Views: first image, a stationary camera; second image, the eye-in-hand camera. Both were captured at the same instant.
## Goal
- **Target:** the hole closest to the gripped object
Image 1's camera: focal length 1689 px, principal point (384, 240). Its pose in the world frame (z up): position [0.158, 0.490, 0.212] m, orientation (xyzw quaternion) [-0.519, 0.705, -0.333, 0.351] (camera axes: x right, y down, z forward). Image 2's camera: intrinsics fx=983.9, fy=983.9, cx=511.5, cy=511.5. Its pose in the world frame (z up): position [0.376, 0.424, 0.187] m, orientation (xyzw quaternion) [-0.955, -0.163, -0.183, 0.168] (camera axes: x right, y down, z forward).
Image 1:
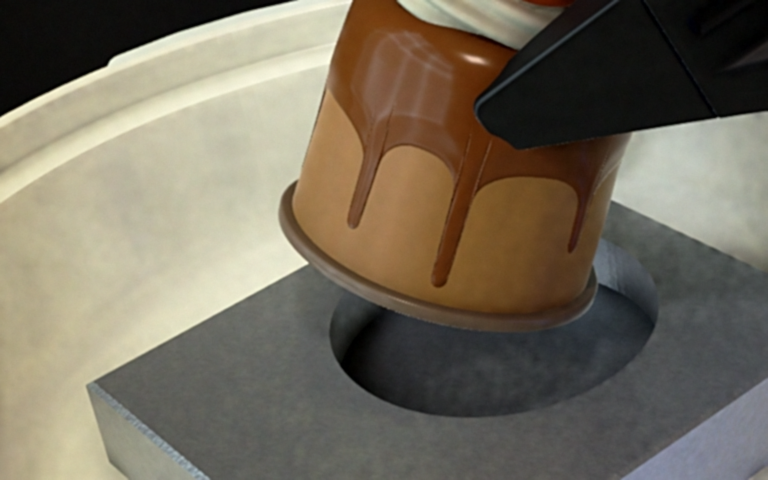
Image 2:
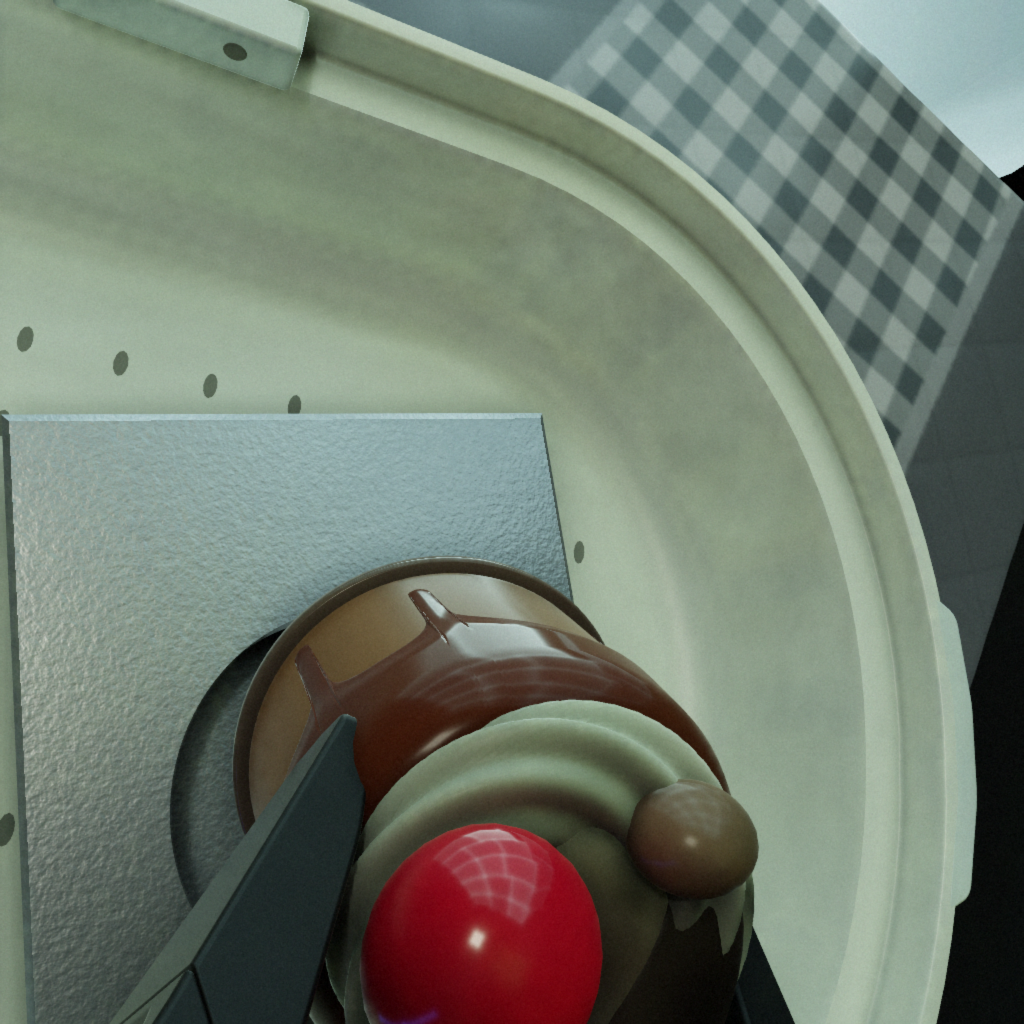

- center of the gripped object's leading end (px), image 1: (435, 252)
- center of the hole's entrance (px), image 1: (492, 312)
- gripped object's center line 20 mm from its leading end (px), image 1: (462, 157)
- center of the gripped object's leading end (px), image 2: (437, 747)
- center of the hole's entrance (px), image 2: (373, 794)
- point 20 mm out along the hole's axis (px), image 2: (411, 793)
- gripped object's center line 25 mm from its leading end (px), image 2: (481, 813)
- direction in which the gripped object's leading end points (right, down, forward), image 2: [-0.31, -0.13, 0.94]
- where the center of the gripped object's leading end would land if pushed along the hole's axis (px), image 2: (409, 751)
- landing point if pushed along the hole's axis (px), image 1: (445, 312)
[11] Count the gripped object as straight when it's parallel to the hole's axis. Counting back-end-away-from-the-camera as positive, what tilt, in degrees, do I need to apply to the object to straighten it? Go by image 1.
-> -7 degrees
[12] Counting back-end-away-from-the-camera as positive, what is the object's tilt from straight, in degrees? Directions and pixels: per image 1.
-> 7 degrees
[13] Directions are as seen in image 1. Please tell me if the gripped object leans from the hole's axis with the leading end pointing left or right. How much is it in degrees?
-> 22° left
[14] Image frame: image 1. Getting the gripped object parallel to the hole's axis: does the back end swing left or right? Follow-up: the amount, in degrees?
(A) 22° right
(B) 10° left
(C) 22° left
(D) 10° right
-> C
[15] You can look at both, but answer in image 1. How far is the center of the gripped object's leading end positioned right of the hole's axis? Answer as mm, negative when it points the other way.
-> -8.9
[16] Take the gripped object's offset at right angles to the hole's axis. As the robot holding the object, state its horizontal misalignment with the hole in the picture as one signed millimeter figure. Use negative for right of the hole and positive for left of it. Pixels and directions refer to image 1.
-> +8.9 mm
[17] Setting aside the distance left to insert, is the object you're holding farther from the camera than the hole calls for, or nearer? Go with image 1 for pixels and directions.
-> Farther
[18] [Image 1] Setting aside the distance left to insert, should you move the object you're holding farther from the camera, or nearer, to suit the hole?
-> Nearer
